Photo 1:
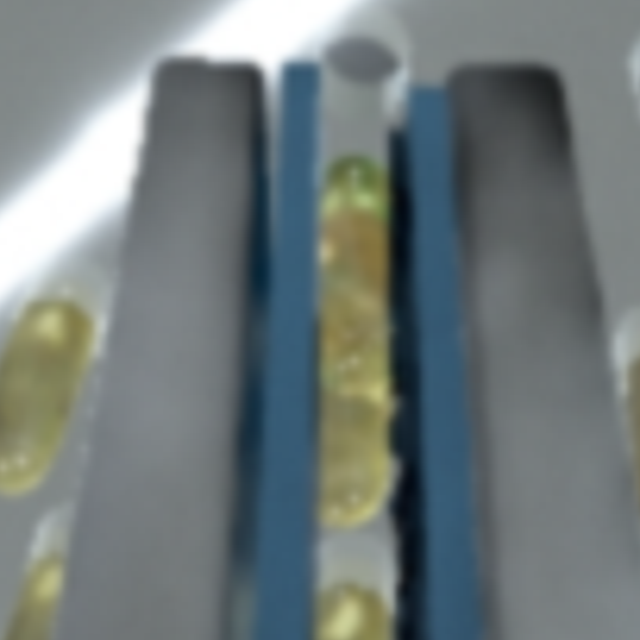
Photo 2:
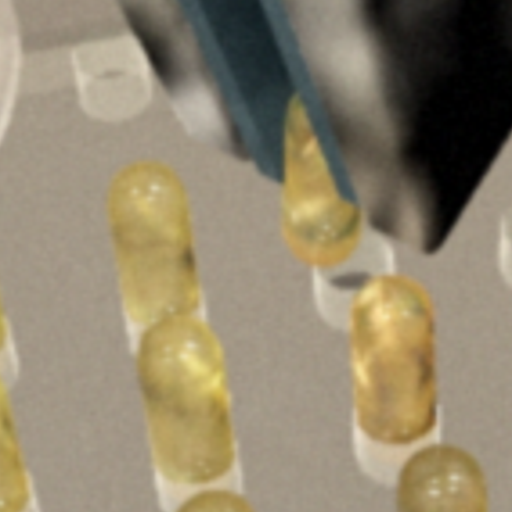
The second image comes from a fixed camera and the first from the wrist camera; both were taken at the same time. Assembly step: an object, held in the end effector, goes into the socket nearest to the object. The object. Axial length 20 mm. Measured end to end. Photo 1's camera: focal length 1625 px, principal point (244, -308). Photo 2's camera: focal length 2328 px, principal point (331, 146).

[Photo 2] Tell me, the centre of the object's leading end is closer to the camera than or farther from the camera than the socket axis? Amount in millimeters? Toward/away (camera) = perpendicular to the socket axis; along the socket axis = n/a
closer, 4 mm
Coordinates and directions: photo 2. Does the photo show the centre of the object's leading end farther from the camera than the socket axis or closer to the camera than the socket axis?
closer
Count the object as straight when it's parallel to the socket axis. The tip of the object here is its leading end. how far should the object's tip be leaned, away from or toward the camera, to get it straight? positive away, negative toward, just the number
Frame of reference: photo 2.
-3°
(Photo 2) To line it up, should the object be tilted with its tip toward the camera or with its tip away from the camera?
Tilt it 3° with its tip toward the camera.
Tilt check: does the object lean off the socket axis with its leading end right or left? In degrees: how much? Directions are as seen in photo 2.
left, 3 degrees
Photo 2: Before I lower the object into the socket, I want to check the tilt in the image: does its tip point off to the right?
No
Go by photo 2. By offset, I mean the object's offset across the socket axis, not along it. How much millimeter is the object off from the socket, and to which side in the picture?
2 mm to the left
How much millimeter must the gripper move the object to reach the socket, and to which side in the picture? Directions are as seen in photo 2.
2 mm to the right
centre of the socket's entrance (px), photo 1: (357, 79)
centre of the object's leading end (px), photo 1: (354, 178)
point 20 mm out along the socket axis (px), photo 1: (330, 243)
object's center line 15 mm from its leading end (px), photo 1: (354, 319)
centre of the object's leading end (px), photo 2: (322, 252)
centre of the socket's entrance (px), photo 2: (353, 259)
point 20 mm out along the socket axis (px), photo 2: (342, 84)
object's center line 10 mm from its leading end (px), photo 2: (323, 170)
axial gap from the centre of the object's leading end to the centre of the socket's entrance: 5 mm
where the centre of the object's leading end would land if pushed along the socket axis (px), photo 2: (325, 296)
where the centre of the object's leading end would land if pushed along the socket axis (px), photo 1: (360, 137)
